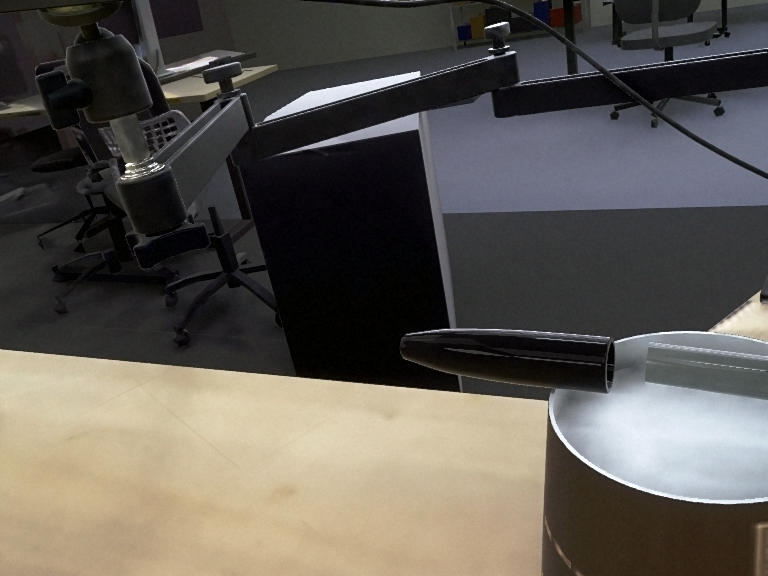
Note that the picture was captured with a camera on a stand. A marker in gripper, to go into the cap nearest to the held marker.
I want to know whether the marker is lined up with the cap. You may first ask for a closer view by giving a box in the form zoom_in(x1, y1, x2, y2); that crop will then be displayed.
zoom_in(538, 230, 768, 460)
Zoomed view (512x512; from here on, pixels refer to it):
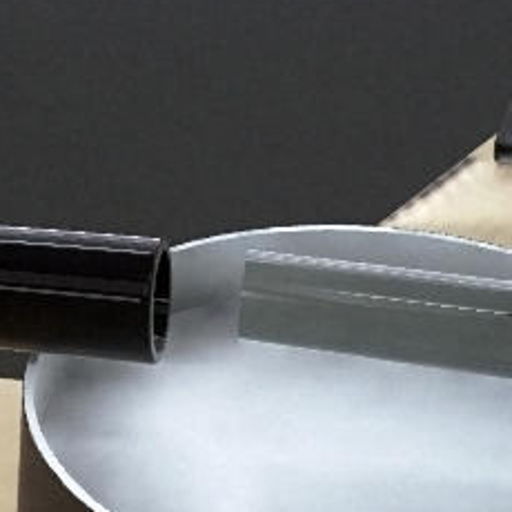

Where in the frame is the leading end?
(243, 293)

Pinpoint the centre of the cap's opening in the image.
(161, 301)

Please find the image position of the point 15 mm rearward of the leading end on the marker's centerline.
(414, 316)

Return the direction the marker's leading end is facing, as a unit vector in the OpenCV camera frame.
[-0.91, -0.10, 0.41]

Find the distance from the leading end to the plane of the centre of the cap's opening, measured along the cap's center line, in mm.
7.7 mm

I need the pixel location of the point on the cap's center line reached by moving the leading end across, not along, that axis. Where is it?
(243, 308)

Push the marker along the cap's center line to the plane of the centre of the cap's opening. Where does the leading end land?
(161, 286)

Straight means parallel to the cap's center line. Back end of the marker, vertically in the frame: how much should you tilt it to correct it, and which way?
2.9°, up

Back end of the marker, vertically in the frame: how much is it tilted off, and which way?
2.9°, down

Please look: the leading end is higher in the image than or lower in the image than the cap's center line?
Higher

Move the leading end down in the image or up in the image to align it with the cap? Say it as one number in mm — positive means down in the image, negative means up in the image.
1.5

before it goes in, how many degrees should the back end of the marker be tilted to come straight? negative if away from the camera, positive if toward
+3.1°
